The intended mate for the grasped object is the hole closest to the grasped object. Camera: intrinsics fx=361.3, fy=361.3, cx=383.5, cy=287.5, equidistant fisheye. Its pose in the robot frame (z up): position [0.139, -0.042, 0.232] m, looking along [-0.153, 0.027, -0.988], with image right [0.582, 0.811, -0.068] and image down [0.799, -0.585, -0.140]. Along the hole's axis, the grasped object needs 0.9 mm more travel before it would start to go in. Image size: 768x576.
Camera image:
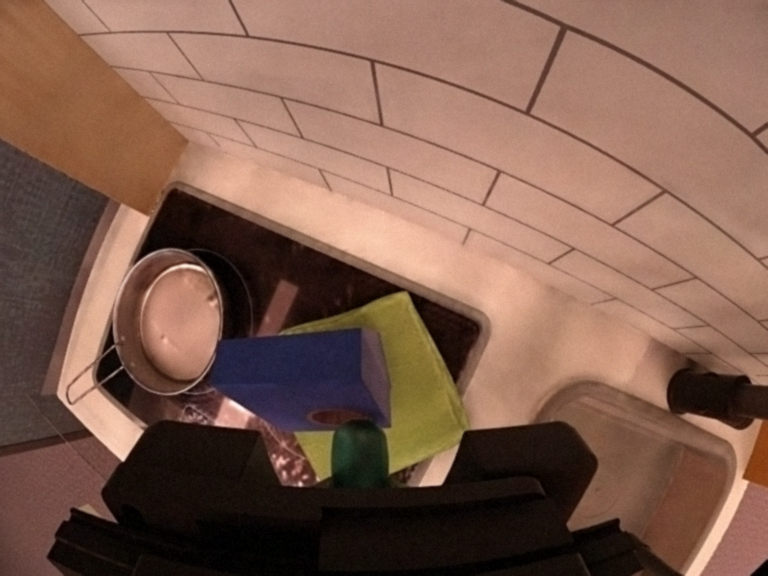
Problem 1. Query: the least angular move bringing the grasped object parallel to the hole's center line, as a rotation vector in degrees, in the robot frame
[0, 1, 1]

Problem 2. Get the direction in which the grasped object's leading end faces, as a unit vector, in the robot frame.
[-0.75, 0.47, -0.47]

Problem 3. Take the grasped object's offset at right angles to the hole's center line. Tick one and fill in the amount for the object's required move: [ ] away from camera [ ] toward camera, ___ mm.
Away from camera, 2.9 mm

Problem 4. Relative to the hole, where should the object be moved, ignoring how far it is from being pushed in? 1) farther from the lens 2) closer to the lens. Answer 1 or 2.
1

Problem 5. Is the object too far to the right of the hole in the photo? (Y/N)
Y

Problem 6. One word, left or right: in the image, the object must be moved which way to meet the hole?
left

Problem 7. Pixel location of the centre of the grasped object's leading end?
(359, 418)

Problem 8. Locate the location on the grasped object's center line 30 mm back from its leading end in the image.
(359, 481)

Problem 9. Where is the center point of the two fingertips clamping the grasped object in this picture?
(358, 484)

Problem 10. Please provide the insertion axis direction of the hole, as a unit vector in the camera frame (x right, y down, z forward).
[-0.03, -0.81, 0.58]

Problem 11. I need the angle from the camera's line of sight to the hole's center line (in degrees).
75°

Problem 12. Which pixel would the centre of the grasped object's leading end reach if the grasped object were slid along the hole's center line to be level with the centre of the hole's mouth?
(359, 417)
